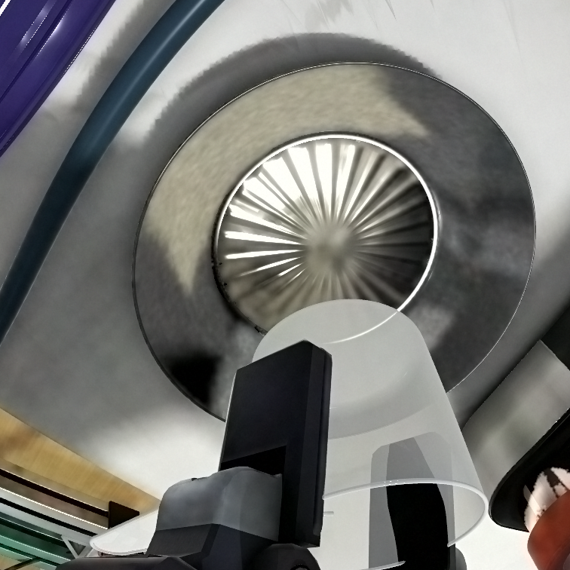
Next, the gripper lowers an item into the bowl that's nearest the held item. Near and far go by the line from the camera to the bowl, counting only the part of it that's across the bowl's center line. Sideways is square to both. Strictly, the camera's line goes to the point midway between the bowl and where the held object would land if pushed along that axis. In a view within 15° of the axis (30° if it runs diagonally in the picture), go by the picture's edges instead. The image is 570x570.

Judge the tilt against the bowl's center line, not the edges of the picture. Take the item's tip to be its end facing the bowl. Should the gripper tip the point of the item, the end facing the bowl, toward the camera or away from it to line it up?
Away from it

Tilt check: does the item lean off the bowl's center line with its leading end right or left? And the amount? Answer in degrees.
Right, 10.9°

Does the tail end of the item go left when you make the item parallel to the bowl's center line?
No
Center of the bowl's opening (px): (354, 282)
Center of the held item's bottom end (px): (337, 359)
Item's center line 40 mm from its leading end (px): (366, 502)
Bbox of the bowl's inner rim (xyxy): [136, 67, 532, 437]
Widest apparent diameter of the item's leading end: 169 px
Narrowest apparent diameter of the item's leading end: 112 px
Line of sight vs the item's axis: 48.9°

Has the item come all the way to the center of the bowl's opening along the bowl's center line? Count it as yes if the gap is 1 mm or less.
No
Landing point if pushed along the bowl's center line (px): (310, 299)
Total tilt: 13.5°
